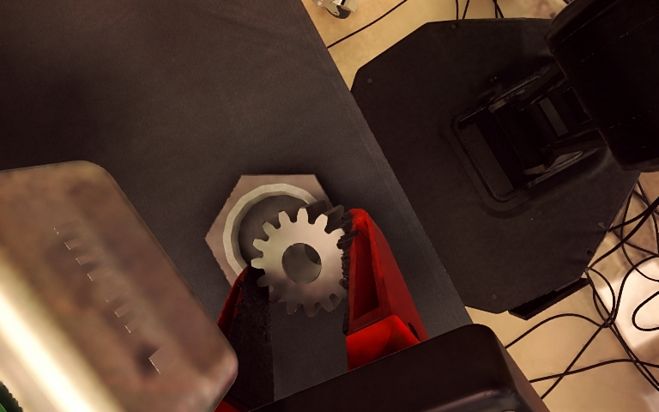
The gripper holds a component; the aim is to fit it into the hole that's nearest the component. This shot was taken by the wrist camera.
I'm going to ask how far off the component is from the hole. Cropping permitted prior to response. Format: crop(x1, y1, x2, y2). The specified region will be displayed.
crop(110, 10, 460, 360)
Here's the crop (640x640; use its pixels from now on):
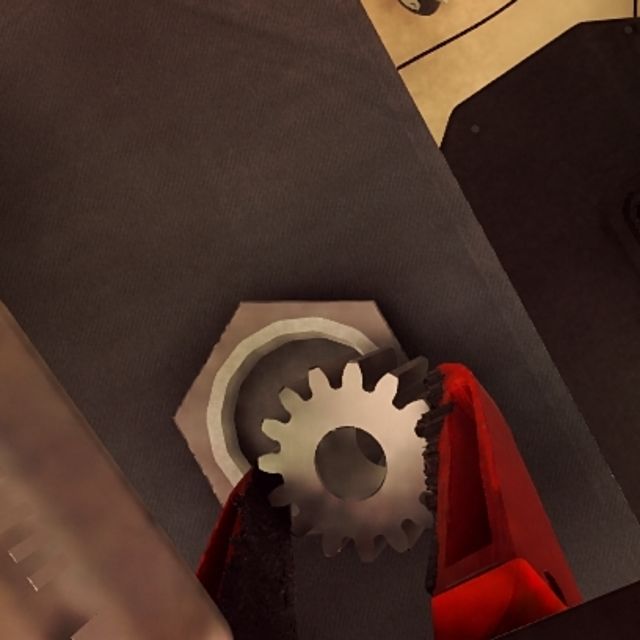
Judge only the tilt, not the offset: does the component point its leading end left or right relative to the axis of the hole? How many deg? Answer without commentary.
16° right
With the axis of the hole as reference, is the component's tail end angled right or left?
Left
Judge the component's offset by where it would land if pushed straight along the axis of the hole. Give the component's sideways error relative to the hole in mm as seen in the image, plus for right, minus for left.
+20.2 mm
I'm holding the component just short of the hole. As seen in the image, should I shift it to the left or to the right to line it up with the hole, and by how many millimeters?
To the left, 20.2 mm
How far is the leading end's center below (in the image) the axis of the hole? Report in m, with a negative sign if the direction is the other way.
0.0046
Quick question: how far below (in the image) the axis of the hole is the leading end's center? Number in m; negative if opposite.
0.0046
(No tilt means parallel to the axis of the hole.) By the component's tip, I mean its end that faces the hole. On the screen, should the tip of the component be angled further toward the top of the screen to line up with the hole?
No
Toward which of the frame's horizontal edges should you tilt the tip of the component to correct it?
Toward the bottom edge
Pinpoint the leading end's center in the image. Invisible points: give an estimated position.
(386, 435)
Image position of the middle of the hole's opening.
(306, 416)
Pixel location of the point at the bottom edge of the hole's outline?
(305, 503)
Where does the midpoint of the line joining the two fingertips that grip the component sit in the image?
(368, 434)
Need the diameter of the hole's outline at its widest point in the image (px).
172
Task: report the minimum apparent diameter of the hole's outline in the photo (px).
170
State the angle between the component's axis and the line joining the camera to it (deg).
22
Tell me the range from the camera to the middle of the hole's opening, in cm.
18.5 cm
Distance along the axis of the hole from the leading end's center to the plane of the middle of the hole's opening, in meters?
Unclear when looking along the axis: roughly 0.0000 to 0.0180 m. A look from the side would settle it.
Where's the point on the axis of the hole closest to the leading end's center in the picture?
(301, 415)
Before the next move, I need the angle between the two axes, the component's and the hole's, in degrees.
21
